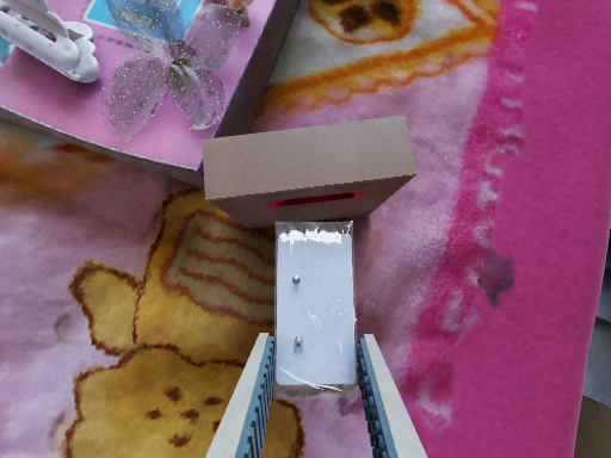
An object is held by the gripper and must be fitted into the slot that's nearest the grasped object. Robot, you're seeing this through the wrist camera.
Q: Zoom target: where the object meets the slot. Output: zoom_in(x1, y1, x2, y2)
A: zoom_in(90, 120, 420, 450)
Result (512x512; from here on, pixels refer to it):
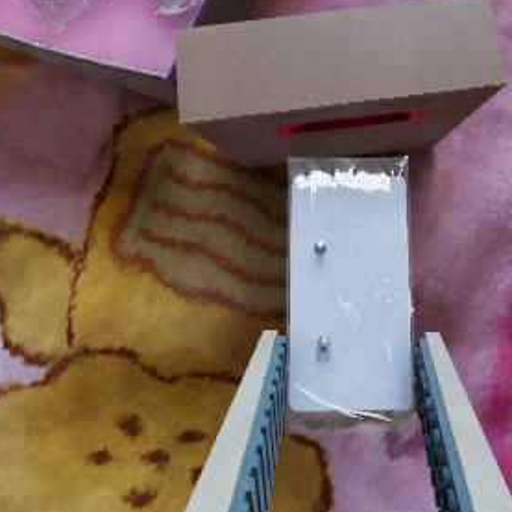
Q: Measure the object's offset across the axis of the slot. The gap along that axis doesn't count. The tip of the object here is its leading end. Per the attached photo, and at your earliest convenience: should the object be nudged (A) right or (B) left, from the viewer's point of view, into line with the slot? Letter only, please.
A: A
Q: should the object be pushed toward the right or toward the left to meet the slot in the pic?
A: toward the right
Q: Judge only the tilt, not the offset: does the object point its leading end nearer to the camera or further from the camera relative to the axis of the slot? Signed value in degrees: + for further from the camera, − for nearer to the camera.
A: -1
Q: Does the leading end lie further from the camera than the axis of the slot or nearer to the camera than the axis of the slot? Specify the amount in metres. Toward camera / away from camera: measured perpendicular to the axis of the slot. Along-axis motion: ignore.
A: Nearer, 0.0018 m
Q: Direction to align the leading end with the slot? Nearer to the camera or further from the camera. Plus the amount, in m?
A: Further, 0.0018 m
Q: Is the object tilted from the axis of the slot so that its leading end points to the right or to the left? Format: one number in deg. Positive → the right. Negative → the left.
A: 7
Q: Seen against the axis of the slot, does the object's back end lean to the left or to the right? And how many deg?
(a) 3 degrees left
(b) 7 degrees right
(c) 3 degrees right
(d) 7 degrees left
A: d
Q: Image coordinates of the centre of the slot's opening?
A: (350, 122)
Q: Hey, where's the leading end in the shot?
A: (348, 156)
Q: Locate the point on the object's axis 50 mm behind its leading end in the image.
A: (348, 322)
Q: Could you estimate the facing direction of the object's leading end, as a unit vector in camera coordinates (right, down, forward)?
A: [0.00, -0.99, 0.14]
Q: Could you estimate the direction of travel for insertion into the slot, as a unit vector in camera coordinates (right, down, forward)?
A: [-0.12, -0.98, 0.16]
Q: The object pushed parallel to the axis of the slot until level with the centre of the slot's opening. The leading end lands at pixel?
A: (343, 122)
